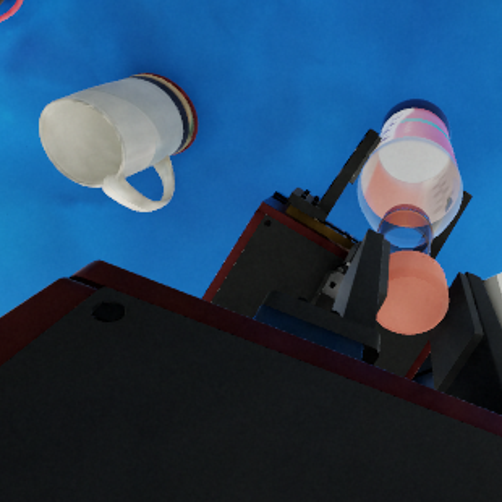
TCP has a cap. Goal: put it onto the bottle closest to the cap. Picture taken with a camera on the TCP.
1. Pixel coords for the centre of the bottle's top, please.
(403, 248)
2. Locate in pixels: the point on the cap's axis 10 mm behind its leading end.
(408, 297)
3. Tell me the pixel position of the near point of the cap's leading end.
(411, 249)
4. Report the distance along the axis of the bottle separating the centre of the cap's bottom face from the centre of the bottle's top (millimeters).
33 mm
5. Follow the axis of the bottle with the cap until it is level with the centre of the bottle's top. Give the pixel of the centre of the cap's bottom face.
(411, 239)
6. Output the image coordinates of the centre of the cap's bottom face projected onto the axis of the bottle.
(399, 291)
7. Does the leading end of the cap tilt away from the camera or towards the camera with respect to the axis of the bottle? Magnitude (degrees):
Away, 2 degrees
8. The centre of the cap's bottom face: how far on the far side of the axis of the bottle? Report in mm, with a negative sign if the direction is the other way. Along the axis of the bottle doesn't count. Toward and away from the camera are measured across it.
-5
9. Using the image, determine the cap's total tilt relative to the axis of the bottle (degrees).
2 degrees
